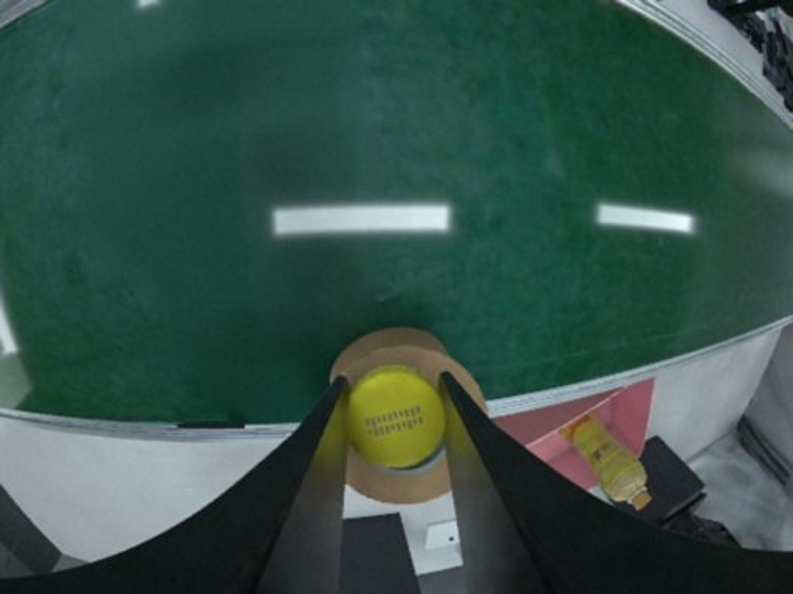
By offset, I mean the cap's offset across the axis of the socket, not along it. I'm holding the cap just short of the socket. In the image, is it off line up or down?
up

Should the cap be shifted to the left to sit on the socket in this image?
No

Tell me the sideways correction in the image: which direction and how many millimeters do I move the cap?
Right, 4.2 mm

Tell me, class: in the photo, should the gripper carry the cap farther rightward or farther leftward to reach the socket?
It should carry it farther rightward.
